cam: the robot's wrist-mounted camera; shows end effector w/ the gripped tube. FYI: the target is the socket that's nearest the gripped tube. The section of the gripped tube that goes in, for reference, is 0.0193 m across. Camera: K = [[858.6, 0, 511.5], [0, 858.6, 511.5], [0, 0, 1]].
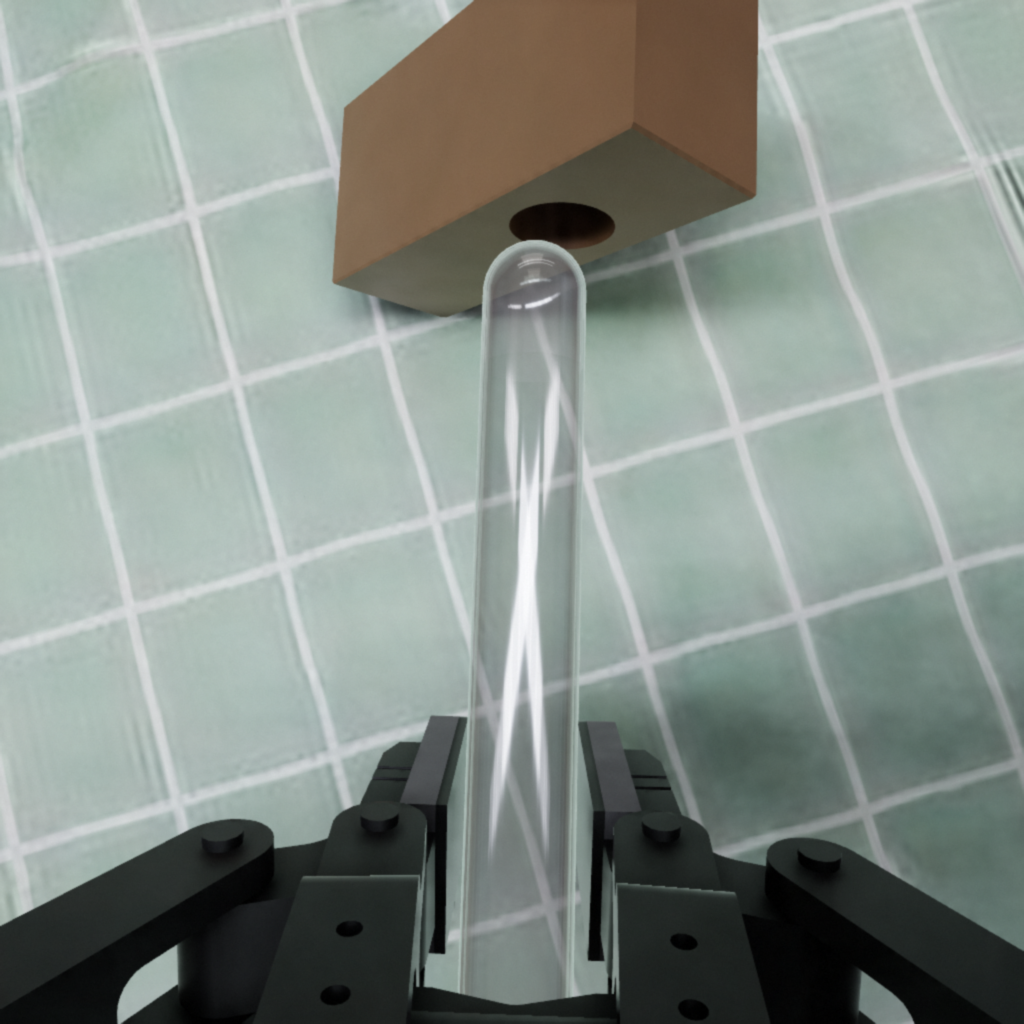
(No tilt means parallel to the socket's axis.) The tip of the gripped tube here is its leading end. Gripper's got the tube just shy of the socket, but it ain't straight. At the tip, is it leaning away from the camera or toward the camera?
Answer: Away
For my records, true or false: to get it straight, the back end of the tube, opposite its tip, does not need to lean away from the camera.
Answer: False
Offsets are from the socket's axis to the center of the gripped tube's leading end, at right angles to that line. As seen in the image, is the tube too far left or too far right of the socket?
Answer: Too far left
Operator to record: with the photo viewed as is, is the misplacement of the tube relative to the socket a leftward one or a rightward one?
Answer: Leftward
